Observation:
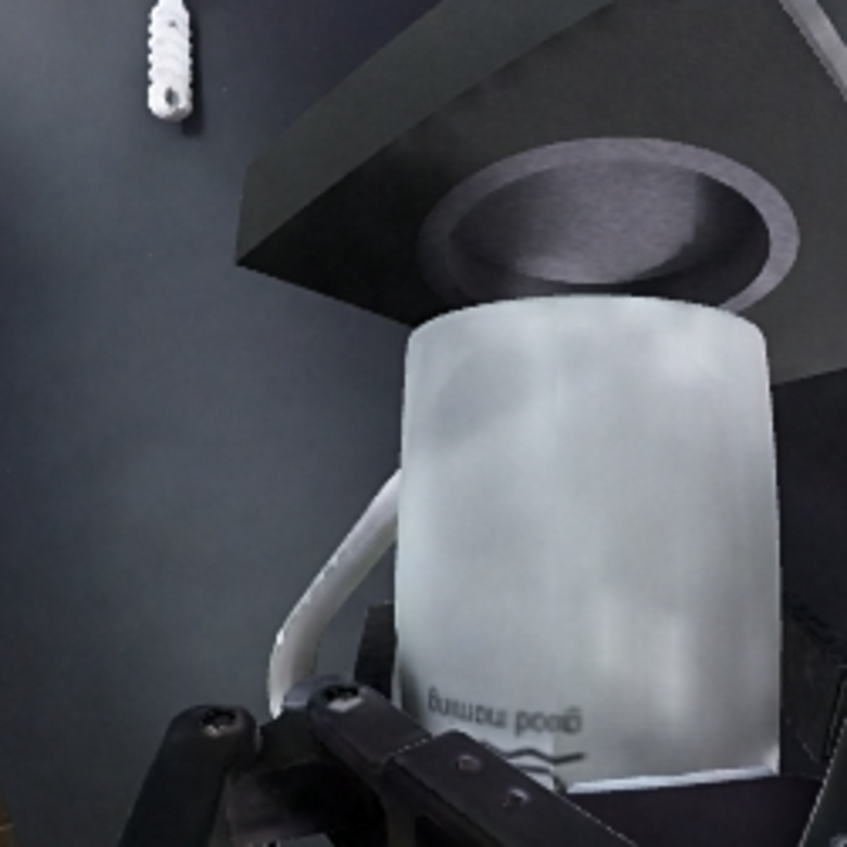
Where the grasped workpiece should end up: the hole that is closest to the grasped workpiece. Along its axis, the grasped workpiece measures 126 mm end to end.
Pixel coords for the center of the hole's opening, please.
(611, 260)
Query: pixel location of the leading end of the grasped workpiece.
(587, 334)
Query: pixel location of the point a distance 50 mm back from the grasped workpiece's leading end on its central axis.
(591, 584)
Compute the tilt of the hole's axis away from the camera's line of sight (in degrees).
59.5 deg
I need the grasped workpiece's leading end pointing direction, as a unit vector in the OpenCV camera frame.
[-0.02, -0.99, -0.12]
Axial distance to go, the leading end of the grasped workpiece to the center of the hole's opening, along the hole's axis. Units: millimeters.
24.2 mm
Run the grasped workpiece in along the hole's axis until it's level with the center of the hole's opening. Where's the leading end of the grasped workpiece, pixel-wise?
(578, 233)
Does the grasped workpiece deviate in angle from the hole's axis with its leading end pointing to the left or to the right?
Right
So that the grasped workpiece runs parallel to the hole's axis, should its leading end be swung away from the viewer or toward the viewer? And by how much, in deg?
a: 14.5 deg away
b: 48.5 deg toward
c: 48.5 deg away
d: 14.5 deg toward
a
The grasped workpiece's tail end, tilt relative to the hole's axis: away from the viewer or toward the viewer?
Away
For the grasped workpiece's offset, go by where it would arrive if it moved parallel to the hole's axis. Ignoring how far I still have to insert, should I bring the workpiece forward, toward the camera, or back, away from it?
I should bring it back.
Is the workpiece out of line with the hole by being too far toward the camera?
Yes
